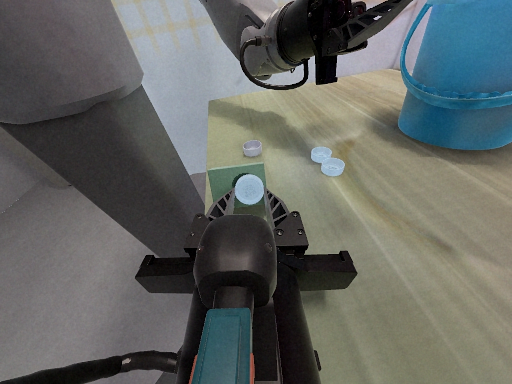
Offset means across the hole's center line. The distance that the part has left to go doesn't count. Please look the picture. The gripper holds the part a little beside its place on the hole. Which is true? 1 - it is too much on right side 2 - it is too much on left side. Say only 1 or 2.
1
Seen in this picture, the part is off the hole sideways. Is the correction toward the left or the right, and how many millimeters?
Toward the left, 4.9 mm
